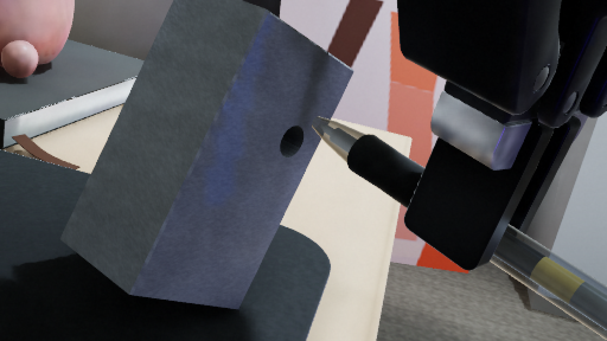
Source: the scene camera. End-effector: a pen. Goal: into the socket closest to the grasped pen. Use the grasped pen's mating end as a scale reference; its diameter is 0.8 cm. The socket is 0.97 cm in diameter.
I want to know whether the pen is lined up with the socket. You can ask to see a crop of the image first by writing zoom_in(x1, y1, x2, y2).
zoom_in(260, 30, 450, 220)
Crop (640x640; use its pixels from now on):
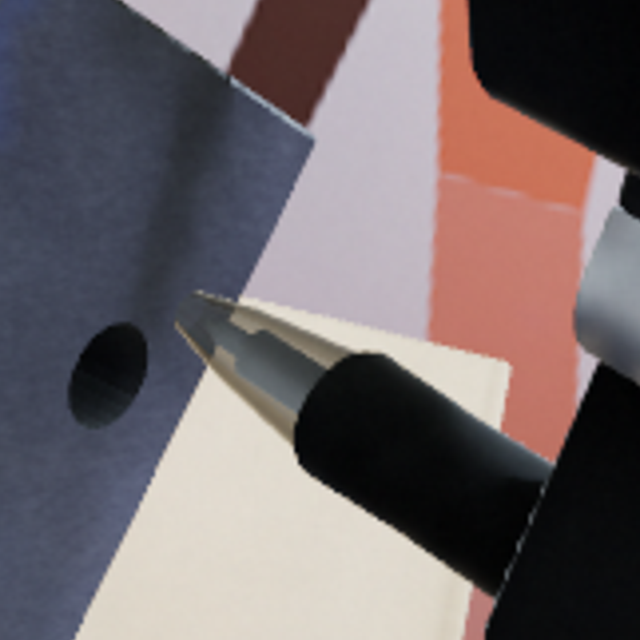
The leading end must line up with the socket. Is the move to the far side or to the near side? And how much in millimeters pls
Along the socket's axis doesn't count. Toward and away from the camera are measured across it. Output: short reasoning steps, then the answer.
Leading end at (189, 310), socket at (108, 376)
Gap along the axis ≈ 7.0 mm
Pushed straight in, it lands at (129, 282)
Its miss has a component of 21.4 px to the near side
Scale that way ≈ 7.22 px/mm
Offset = 21.4 / 7.22 = 3.0 mm
=> Far side, 3.0 mm
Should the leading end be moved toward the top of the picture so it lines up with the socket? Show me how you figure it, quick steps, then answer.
Leading end at (189, 310), socket at (108, 376)
Gap along the axis ≈ 7.0 mm
Pushed straight in, it lands at (129, 282)
Its miss has a component of 93.1 px toward the top of the picture
Scale that way ≈ 11.76 px/mm
Offset = 93.1 / 11.76 = 7.9 mm
=> No
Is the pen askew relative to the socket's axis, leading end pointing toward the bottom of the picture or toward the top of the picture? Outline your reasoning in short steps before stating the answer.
Leading end at (189, 310)
30 mm back along its center line: (462, 489)
If it were straight, that would be at (478, 442)
The difference has a component of 49.2 px toward the bottom of the picture
At about 13.13 px/mm, that's 49.2 / 13.13 = 3.7 mm
Its rear end leans asin(3.7 / 30) = 7° that way, so its leading end points toward the top of the picture
=> Up
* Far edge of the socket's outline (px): (140, 390)
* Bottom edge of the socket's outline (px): (84, 427)
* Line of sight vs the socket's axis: 52 degrees
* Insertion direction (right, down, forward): [-0.72, -0.37, 0.59]
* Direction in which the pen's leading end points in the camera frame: [-0.69, -0.49, 0.54]
